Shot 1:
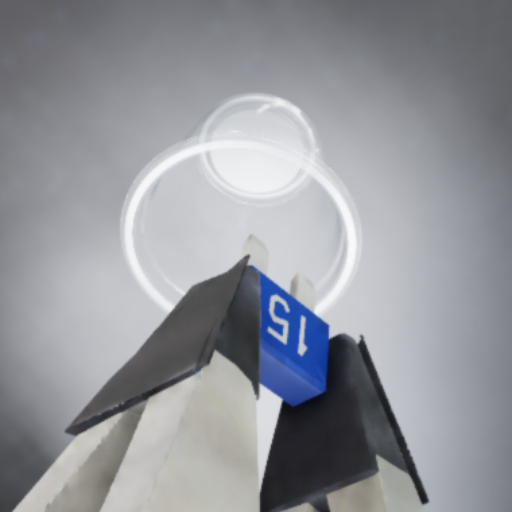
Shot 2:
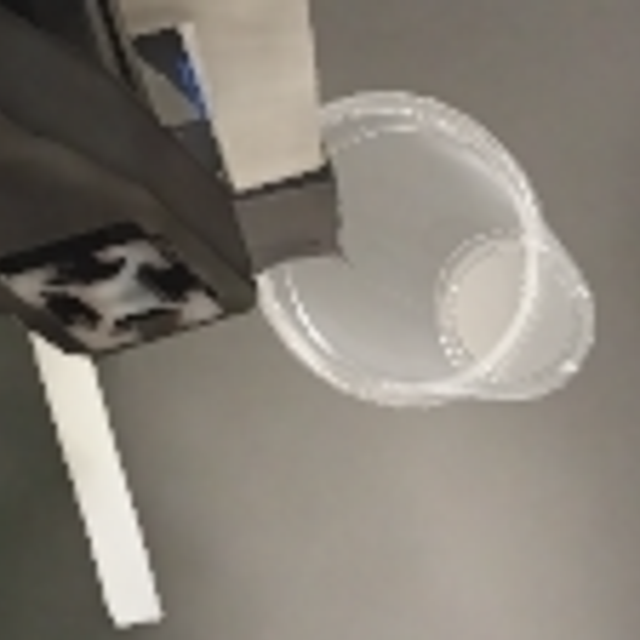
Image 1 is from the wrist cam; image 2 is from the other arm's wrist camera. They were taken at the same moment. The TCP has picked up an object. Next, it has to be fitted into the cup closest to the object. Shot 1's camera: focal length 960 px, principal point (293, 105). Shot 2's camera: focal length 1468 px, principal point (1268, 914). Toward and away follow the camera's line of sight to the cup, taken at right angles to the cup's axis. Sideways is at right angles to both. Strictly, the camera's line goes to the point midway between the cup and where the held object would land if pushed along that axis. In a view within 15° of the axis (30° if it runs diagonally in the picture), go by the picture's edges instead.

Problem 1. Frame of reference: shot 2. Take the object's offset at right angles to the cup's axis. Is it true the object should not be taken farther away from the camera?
Yes
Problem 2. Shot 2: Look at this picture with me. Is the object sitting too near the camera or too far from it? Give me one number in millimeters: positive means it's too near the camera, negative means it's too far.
-7.7 mm
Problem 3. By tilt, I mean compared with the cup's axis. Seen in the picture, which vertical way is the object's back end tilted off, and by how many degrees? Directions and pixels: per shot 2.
Up, 13°
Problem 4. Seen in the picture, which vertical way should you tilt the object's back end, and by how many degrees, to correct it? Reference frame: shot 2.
Down, 13°
